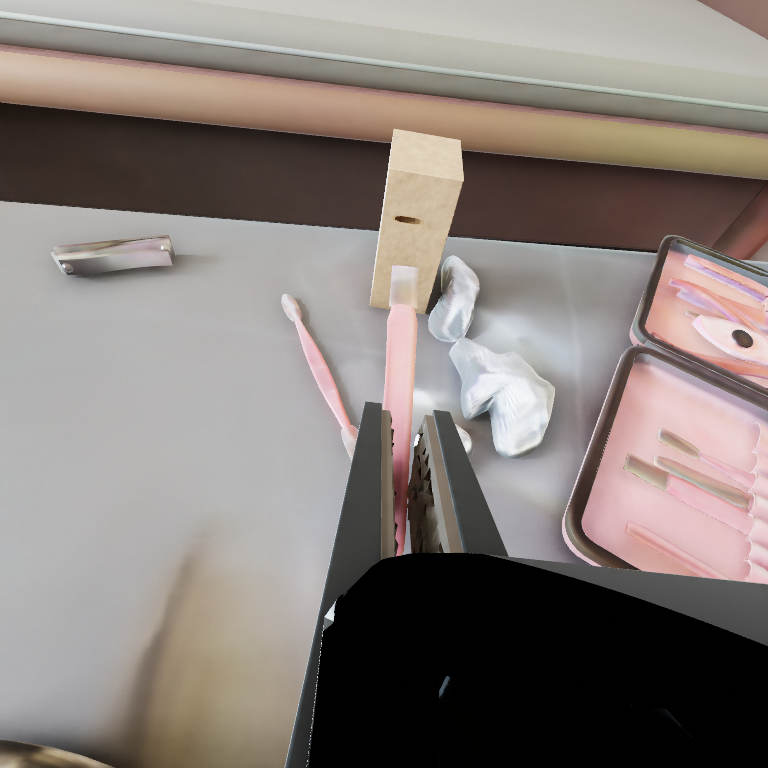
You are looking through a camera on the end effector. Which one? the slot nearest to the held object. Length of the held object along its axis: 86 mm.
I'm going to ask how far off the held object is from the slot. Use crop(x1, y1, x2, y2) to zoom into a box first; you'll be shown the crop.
crop(300, 180, 500, 380)
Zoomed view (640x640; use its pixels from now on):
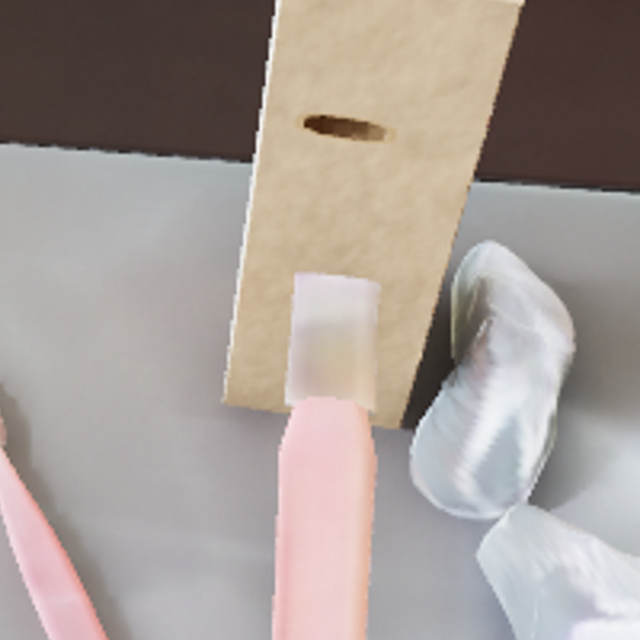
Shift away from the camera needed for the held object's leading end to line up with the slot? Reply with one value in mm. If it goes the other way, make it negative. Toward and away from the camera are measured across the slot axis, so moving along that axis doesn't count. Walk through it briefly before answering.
Leading end at [337, 280], slot at [345, 128]
Gap along the axis ≈ 31.4 mm
Pushed straight in, it lands at [347, 103]
Its miss has a component of 24.7 px toward the camera
Scale that way ≈ 8.08 px/mm
Offset = 24.7 / 8.08 = 3.1 mm
So: +3.1
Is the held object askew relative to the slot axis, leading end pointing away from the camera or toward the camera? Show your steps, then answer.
If it were straight, the held object would be seen about 38° from end-on
It's seen about 53° from end-on
Its rear end leans 53 - 38 = 15° away from the camera, so its leading end points toward the camera
So: Toward
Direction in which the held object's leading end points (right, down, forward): [0.06, -0.93, 0.37]
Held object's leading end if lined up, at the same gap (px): [335, 305]
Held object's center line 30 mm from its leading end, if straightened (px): [324, 502]
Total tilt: 15 degrees
